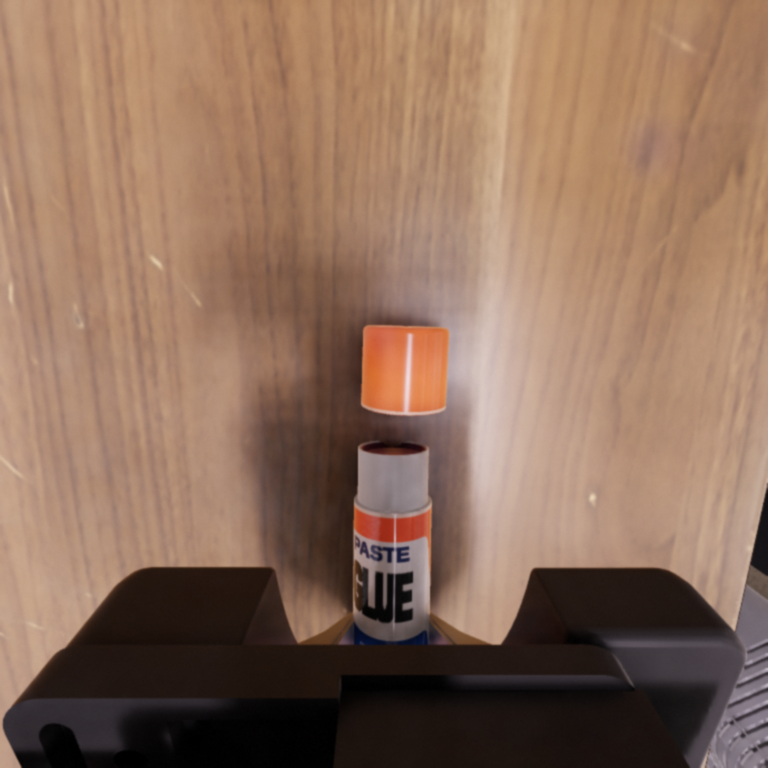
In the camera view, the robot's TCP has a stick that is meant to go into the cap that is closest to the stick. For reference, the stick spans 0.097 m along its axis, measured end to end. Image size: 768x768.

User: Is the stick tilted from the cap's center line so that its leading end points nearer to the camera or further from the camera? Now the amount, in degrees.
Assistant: 6° further
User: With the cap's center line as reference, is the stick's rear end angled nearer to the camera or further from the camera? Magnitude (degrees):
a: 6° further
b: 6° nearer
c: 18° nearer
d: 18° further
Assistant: b
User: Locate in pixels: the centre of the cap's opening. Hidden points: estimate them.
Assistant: (403, 405)
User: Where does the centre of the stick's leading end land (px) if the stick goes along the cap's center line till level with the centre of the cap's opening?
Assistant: (394, 402)
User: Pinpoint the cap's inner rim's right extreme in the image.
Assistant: (442, 406)
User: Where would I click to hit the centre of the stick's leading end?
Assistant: (393, 446)
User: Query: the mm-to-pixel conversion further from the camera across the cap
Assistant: 0.7
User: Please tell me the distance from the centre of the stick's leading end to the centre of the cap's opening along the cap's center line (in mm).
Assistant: 15.6
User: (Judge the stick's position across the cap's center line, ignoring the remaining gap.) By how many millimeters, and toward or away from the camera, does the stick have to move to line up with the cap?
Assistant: 3.8 mm toward the camera.
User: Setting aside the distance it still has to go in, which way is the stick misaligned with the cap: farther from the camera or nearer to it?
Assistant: Farther
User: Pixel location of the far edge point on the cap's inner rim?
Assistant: (403, 397)
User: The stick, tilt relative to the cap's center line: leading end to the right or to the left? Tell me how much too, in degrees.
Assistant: 1° left
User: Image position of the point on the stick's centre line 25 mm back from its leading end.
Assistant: (392, 518)
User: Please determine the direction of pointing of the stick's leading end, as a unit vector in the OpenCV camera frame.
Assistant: [0.01, -1.00, -0.06]
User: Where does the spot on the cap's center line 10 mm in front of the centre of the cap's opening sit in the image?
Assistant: (402, 434)
